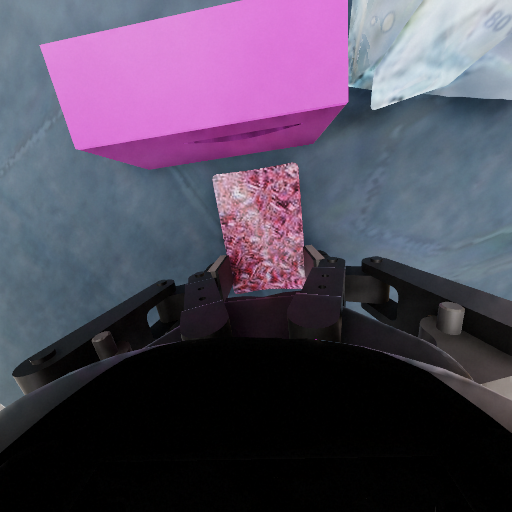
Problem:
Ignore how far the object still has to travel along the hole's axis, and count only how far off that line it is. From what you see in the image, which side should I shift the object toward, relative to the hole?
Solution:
The left

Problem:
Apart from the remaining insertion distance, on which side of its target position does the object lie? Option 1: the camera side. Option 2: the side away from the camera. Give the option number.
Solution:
2
